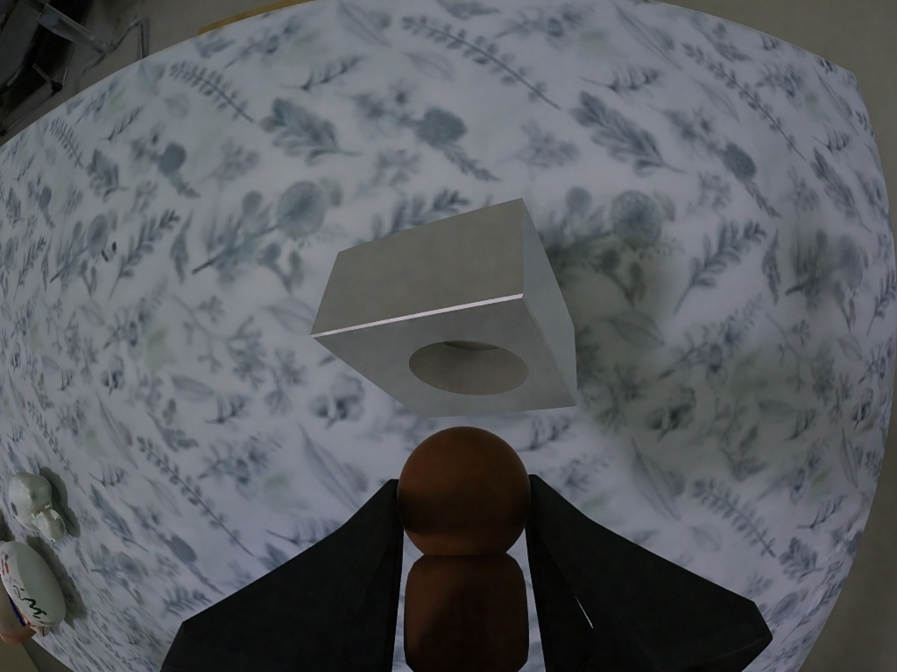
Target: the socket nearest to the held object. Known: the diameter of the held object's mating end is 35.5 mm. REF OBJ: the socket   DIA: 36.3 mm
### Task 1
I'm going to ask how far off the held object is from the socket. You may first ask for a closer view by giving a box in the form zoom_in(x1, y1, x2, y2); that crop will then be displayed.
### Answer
zoom_in(290, 222, 740, 672)
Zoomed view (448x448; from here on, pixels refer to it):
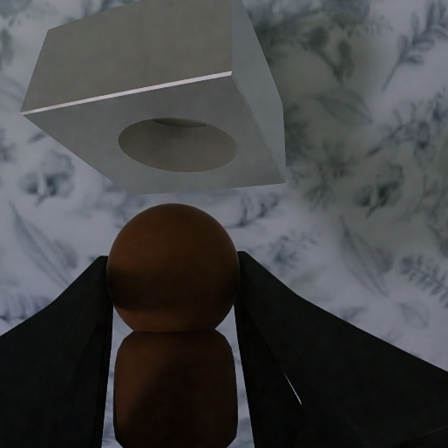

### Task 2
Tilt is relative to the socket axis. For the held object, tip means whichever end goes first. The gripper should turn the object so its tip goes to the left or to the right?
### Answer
So the tip goes to the right.

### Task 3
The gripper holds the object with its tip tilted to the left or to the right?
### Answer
The tip is tilted to the left.

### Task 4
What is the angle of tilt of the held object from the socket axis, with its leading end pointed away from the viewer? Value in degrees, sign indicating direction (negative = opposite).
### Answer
-2

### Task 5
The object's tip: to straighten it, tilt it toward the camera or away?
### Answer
Away, by 2°.

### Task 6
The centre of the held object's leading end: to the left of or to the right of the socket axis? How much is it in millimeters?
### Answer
0.2 mm left

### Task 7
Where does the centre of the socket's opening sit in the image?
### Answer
(177, 148)

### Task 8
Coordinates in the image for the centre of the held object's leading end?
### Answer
(171, 205)

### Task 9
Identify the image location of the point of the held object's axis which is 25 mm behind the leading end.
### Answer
(173, 293)

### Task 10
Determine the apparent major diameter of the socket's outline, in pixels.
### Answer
120

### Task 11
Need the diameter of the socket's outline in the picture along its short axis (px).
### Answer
53

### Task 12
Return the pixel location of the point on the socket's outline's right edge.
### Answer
(237, 153)

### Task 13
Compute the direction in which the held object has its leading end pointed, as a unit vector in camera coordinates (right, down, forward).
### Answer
[-0.01, -0.87, 0.49]

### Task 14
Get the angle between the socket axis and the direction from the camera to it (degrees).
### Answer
64

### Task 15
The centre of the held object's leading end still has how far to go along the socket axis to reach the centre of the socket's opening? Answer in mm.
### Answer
18.5 mm

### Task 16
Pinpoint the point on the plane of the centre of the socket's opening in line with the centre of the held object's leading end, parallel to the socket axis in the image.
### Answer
(177, 147)

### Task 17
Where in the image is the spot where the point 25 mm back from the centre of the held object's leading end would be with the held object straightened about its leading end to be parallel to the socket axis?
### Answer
(162, 293)
